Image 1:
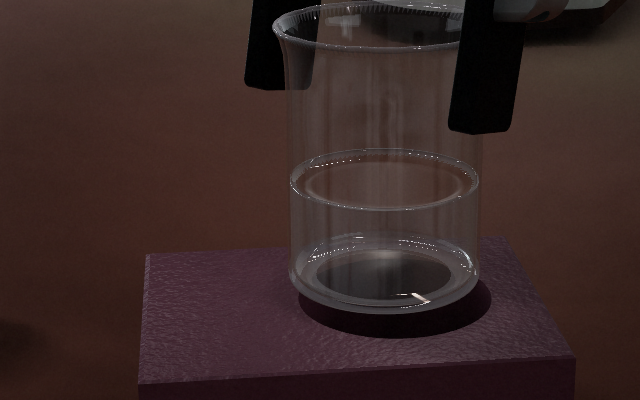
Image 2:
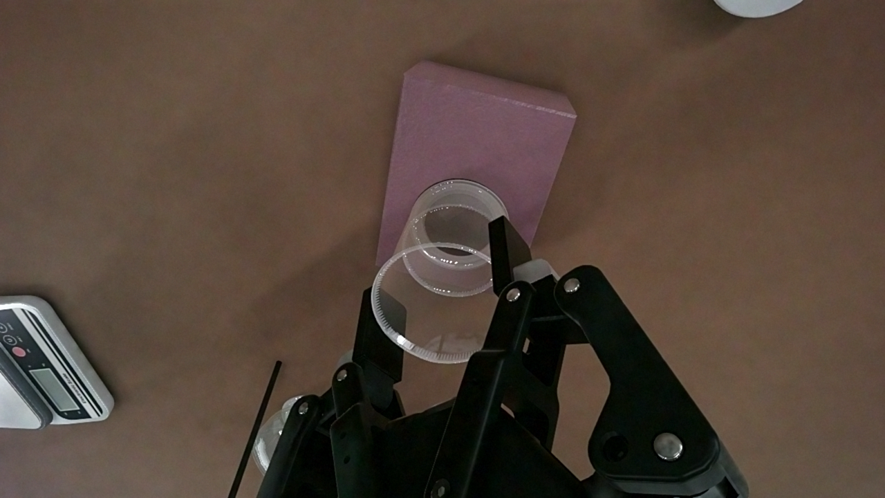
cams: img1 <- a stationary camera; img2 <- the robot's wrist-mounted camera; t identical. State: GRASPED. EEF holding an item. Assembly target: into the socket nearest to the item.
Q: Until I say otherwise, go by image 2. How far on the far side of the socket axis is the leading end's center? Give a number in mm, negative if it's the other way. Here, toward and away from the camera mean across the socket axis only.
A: -3
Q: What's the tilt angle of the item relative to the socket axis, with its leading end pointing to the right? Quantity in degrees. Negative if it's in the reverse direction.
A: -1
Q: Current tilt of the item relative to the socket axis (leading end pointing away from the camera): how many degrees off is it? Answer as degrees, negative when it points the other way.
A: -1
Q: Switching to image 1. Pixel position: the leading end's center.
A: x=383, y=279
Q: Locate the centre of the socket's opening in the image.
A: x=394, y=296
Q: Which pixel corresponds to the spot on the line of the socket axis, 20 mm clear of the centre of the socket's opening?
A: x=394, y=229
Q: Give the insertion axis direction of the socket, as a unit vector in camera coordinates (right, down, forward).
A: [0.02, 0.94, 0.35]
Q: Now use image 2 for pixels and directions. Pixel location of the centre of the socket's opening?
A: x=458, y=224
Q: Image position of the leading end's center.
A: x=459, y=224
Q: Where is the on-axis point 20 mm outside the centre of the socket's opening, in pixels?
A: x=454, y=242
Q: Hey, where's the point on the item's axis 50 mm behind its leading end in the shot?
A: x=449, y=277
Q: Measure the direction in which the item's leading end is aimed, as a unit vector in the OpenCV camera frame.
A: [0.12, -0.51, 0.85]
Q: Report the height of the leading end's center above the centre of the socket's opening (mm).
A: 5 mm
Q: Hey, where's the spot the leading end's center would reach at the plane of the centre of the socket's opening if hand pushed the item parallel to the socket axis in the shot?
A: x=460, y=220
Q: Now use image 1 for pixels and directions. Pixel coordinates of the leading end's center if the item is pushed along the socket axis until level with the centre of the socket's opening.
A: x=383, y=296
